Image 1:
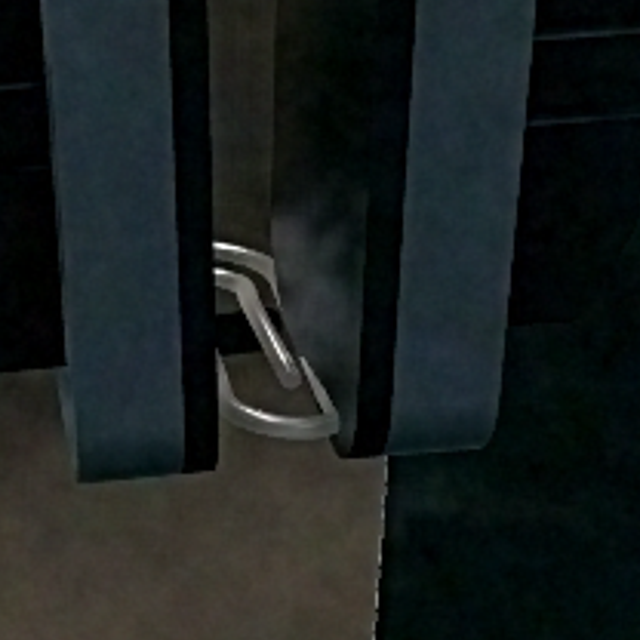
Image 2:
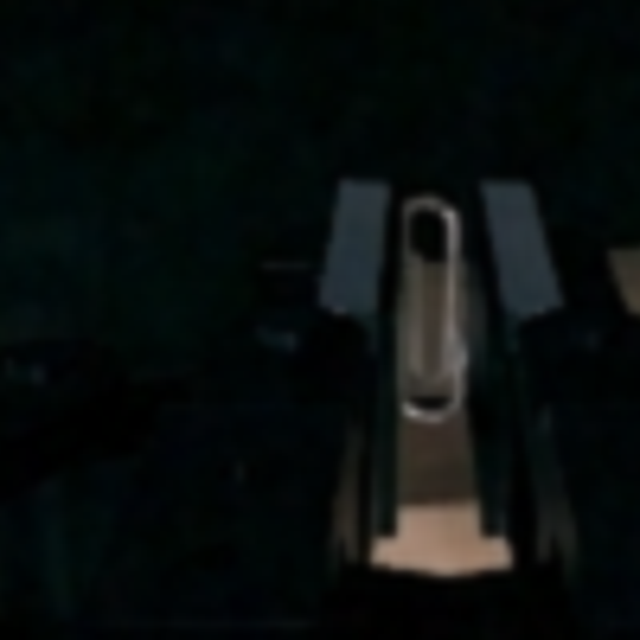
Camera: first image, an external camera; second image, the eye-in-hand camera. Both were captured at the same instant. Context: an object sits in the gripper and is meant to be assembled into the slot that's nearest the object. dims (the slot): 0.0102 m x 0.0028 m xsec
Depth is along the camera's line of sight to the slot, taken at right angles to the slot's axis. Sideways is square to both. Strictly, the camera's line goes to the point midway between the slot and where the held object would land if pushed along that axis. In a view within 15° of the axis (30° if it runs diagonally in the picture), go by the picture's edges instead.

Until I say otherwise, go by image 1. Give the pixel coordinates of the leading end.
(205, 246)
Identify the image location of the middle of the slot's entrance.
(190, 339)
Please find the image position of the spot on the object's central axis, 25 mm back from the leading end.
(265, 398)
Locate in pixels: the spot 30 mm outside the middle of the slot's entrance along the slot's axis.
(328, 636)
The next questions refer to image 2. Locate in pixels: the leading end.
(425, 419)
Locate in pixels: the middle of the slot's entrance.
(431, 402)
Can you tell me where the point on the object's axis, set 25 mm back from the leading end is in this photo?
(434, 232)
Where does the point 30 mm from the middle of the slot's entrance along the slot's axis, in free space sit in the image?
(409, 163)
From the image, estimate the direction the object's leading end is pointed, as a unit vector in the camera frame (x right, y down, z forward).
[-0.04, 0.85, 0.52]
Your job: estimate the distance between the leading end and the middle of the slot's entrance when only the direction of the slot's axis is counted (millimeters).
1 mm
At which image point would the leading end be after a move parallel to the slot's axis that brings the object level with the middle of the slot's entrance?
(427, 430)
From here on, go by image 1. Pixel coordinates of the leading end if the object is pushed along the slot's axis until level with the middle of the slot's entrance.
(199, 235)
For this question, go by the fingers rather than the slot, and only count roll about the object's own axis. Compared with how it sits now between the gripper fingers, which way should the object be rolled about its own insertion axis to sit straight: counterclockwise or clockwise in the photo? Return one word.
counterclockwise
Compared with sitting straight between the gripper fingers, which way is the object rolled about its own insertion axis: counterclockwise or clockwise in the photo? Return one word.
clockwise
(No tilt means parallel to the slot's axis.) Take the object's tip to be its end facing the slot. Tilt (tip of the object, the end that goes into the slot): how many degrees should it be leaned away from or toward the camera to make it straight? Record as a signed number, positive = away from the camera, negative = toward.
-13.0°
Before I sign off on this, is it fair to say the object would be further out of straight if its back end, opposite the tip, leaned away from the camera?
No
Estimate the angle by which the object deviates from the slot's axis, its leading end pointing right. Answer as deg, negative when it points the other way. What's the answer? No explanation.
2.1
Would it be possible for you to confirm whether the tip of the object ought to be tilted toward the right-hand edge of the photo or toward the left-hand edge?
It ought to be tilted toward the left-hand edge.
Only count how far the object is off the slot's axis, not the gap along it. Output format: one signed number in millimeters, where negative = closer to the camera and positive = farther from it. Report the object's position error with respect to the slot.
-7
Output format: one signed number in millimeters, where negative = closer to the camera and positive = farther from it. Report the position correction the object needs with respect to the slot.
7
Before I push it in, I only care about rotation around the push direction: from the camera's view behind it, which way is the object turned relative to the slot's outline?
Clockwise
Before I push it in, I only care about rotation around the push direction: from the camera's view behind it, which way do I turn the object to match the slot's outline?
Counterclockwise
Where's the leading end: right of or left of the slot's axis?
right
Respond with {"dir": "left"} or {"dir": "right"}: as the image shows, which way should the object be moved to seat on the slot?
{"dir": "left"}
